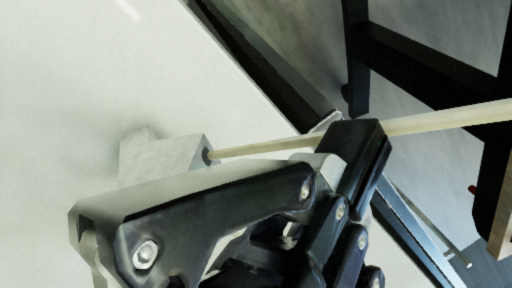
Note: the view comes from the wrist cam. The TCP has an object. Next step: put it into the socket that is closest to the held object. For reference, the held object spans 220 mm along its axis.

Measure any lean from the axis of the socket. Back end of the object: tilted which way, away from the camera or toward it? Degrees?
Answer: Toward the camera, 18°
